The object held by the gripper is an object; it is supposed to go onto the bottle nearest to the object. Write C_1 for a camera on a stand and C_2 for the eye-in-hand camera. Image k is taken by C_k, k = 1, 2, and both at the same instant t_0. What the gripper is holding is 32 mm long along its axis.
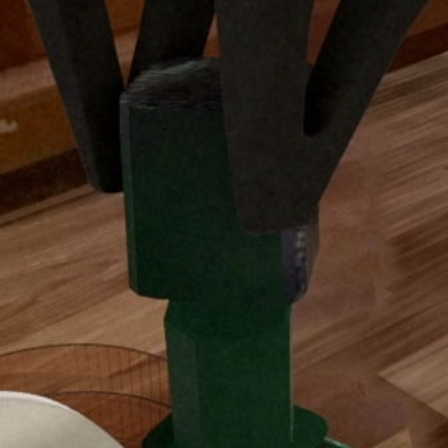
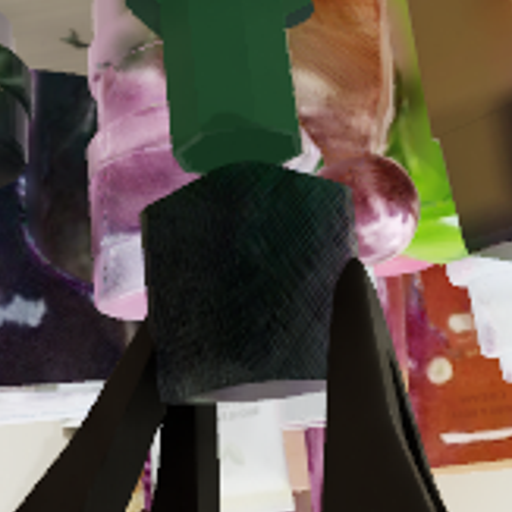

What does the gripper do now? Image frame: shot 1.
It's lined up and straight, so guide it straight on.

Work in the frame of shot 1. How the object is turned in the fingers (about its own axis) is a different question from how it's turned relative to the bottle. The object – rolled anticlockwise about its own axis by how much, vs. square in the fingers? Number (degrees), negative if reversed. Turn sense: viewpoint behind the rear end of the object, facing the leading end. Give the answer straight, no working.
27

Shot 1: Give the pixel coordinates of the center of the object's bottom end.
(226, 260)

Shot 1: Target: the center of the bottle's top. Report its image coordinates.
(228, 306)

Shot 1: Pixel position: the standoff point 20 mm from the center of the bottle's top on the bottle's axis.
(223, 206)

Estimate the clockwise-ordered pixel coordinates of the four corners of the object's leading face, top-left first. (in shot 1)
(164, 219), (323, 228), (302, 310), (119, 296)

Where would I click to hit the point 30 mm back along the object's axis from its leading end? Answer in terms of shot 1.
(219, 94)

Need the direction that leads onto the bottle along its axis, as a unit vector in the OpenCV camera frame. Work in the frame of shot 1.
[0.06, 0.85, 0.52]

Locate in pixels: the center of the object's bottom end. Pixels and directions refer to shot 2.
(244, 203)

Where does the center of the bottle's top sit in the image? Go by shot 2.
(239, 153)

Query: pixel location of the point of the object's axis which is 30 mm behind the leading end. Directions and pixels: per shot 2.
(262, 379)

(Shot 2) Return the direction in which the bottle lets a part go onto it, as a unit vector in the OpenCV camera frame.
[-0.10, -0.95, 0.29]

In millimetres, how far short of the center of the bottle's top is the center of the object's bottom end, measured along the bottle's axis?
9.4 mm

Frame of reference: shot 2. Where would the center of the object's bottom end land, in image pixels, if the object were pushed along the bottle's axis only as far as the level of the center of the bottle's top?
(239, 153)

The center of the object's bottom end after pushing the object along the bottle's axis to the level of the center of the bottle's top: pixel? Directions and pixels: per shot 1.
(229, 306)

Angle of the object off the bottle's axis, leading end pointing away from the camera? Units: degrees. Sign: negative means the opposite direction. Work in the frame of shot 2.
1
